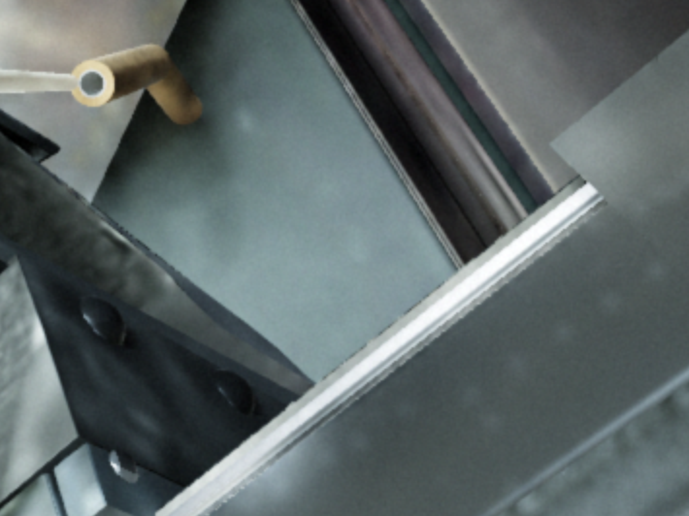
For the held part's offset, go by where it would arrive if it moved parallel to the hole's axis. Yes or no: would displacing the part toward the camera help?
Yes
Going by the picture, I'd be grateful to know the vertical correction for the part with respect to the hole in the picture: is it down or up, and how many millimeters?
Down, 1.7 mm
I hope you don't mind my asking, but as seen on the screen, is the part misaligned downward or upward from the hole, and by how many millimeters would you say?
Upward, 1.7 mm
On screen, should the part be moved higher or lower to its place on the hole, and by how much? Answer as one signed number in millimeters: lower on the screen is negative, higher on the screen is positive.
-1.7 mm
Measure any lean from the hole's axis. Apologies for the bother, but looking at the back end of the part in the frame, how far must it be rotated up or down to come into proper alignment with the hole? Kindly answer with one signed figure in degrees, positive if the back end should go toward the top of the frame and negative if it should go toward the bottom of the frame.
-6°
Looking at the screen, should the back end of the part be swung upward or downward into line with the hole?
downward
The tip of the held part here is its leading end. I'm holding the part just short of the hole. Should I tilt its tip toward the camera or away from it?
Toward the camera.
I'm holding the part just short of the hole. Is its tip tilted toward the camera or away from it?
Away from the camera.
